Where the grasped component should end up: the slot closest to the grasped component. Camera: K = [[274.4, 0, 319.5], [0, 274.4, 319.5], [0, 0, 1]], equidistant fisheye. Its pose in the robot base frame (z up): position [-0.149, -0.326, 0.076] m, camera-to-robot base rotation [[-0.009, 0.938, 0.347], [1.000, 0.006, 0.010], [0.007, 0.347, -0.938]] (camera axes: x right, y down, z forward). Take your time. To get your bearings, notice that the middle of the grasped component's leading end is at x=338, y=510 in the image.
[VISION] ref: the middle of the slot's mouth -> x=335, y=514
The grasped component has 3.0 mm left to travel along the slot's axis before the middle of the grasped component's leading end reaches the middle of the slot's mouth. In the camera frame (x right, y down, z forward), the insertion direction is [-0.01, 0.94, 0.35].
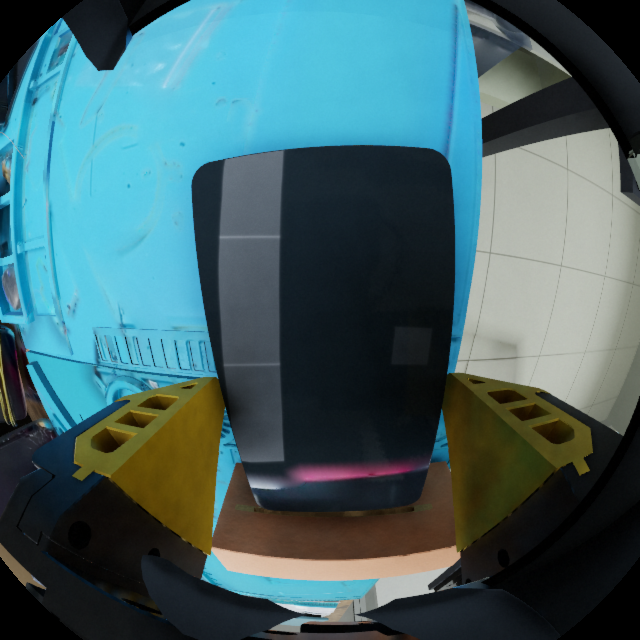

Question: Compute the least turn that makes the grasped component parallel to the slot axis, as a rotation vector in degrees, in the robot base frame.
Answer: [0, 4, -4]
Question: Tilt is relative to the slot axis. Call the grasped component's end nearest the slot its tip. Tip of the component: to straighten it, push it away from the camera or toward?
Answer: Away
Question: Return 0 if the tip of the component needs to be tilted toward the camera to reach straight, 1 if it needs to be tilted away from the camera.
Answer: 1
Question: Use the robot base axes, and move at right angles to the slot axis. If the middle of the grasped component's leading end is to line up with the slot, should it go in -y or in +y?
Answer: -y
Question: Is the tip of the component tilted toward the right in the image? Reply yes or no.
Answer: yes
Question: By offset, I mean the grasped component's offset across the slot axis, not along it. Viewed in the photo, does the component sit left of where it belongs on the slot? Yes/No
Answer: No
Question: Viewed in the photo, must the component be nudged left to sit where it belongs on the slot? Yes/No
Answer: Yes
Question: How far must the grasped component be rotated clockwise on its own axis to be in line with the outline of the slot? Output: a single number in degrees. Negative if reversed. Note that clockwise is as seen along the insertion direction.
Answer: -1
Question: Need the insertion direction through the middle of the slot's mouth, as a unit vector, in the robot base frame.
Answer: [1.00, 0.00, 0.00]
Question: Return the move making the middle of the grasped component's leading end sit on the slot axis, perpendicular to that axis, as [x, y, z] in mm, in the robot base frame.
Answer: [0.0, -1.5, 0.3]
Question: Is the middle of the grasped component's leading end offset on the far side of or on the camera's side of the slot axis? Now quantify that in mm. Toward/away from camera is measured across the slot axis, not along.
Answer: 1 mm to the far side
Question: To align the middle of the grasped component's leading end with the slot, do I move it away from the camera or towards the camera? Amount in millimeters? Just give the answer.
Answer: 1 mm towards
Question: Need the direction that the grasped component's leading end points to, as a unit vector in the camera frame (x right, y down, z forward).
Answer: [0.06, 0.96, 0.28]
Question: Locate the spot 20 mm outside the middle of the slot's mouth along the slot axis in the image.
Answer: x=337, y=493
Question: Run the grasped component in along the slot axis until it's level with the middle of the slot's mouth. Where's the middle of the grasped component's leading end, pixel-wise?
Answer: x=338, y=513
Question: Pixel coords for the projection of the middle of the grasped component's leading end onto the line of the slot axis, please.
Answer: x=335, y=511
